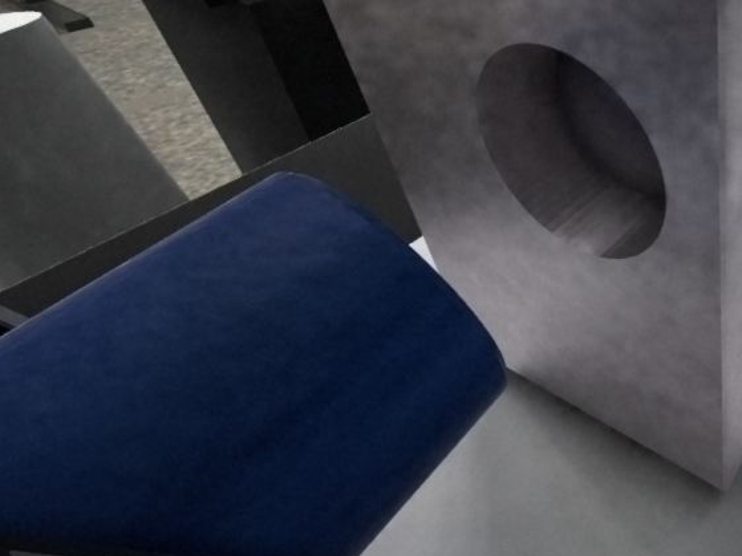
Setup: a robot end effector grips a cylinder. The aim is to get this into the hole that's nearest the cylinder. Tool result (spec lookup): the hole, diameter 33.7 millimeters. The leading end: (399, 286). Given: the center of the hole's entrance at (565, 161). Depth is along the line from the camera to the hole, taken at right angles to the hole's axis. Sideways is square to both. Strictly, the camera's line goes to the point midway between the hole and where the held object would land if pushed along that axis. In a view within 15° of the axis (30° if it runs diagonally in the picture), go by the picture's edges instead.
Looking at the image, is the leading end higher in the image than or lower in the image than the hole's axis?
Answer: Lower

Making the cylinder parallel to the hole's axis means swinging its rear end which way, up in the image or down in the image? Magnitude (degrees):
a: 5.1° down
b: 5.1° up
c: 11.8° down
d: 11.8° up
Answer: b

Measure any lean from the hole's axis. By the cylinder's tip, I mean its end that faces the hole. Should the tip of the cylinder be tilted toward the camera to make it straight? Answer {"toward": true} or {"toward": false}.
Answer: {"toward": false}

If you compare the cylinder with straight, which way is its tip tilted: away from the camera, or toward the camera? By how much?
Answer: Toward the camera, 5.3 degrees

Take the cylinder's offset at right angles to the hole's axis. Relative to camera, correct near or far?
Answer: Near

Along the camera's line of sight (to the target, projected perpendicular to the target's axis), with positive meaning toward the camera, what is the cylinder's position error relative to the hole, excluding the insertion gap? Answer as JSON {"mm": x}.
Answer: {"mm": -3}
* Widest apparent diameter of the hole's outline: 248 px
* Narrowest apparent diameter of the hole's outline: 145 px
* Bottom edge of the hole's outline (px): (636, 255)
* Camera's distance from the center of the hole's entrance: 7.8 cm
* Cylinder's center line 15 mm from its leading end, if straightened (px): (253, 390)
